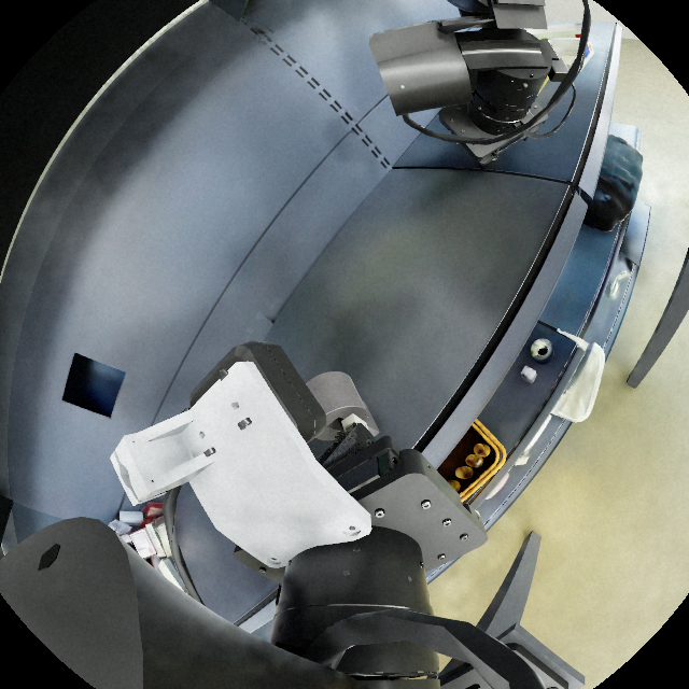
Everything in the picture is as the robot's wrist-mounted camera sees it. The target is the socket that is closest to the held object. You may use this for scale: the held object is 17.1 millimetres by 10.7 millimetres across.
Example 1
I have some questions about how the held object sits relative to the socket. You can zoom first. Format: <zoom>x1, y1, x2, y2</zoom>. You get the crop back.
<zoom>290, 370, 400, 480</zoom>
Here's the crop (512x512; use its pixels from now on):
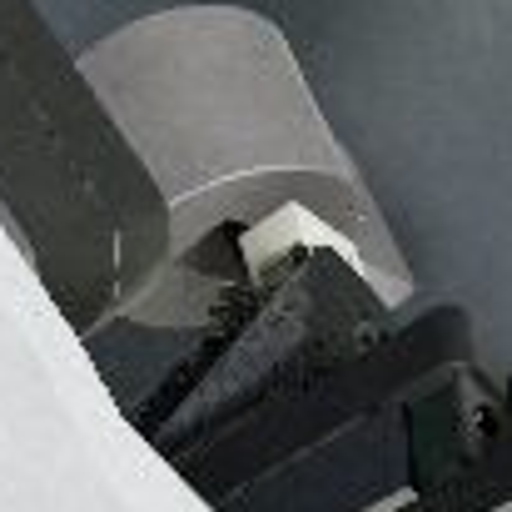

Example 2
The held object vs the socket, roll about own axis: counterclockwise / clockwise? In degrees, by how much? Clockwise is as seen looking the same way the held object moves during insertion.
Clockwise, 6°

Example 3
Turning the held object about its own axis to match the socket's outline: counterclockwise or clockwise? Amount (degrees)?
Counterclockwise, 6°

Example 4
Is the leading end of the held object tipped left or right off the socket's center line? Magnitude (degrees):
Right, 5°

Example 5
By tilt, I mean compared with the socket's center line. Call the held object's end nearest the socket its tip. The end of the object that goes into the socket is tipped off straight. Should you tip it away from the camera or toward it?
toward

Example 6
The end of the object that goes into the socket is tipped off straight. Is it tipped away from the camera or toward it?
away

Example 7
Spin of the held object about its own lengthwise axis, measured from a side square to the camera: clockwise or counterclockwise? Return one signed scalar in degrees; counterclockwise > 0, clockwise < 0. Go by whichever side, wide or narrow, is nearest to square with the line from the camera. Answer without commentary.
25

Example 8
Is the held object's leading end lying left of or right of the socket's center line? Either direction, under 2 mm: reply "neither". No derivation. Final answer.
Right

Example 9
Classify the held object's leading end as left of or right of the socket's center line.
Right
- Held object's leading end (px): (296, 239)
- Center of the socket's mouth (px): (237, 253)
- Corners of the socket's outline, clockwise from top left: (168, 264), (226, 217), (302, 243), (246, 287)
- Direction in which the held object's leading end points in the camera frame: [-0.22, -0.57, 0.79]
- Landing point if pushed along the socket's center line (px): (286, 217)
